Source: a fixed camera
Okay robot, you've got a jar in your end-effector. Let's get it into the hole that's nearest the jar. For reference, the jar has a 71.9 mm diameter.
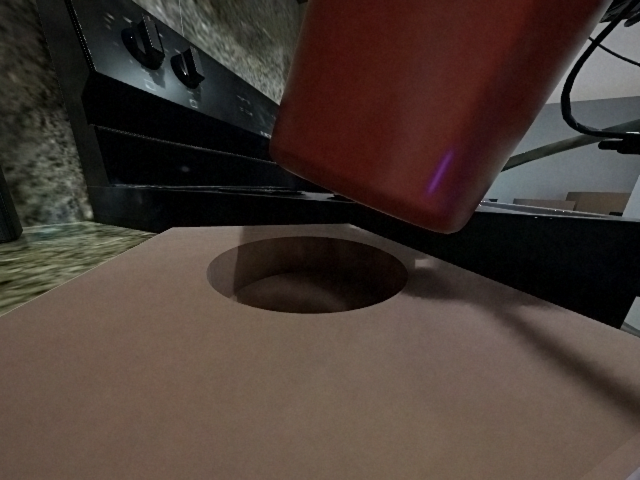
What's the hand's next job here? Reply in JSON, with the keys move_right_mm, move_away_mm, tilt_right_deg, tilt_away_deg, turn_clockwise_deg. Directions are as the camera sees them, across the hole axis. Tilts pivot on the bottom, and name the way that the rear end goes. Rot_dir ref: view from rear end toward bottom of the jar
{"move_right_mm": -17.5, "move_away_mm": -3.1, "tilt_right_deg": -20, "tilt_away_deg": 3, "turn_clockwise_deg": 0}
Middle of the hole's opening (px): (310, 257)
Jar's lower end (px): (357, 196)
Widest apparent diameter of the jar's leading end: 194 px
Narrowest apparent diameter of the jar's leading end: 10 px
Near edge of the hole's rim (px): (290, 313)
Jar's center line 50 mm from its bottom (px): (424, 43)
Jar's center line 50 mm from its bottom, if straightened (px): (370, 38)
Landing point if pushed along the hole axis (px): (352, 257)
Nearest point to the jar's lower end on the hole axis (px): (311, 194)
